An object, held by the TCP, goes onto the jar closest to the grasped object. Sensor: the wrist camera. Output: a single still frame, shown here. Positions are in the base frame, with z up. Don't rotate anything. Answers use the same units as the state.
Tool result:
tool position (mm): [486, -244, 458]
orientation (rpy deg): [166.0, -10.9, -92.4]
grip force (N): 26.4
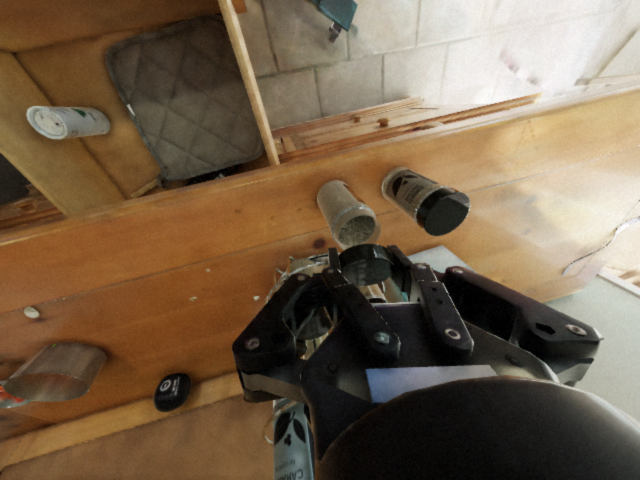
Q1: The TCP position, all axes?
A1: [486, -244, 458]

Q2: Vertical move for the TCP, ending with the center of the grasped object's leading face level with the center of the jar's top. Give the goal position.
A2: [486, -244, 437]

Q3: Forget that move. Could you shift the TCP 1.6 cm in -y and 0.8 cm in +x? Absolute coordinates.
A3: [494, -260, 458]
